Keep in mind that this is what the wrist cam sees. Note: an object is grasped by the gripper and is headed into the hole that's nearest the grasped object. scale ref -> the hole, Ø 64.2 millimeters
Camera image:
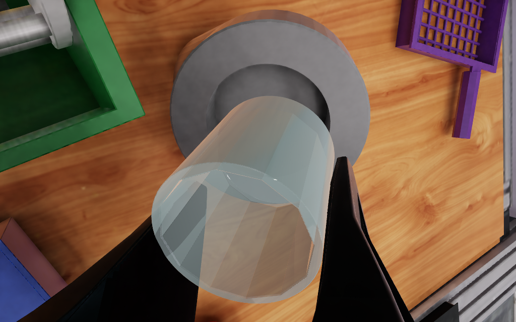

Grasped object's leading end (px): (273, 153)
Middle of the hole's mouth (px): (267, 125)
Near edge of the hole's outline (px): (276, 64)
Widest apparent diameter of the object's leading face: 120 px
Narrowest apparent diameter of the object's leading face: 104 px
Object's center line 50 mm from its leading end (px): (245, 213)
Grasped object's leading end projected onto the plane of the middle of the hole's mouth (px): (274, 141)
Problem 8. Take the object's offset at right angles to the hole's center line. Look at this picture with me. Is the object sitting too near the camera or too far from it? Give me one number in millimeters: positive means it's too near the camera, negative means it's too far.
-8.6 mm
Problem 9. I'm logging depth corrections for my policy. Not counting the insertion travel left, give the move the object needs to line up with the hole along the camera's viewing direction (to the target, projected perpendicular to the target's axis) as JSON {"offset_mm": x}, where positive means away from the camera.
{"offset_mm": -8.6}
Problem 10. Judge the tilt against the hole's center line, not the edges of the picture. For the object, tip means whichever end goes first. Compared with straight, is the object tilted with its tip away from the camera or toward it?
It's tilted with its tip away from the camera.
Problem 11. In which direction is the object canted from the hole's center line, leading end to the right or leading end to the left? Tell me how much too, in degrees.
Right, 9°
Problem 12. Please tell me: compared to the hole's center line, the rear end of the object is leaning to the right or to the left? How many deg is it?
Left, 9°
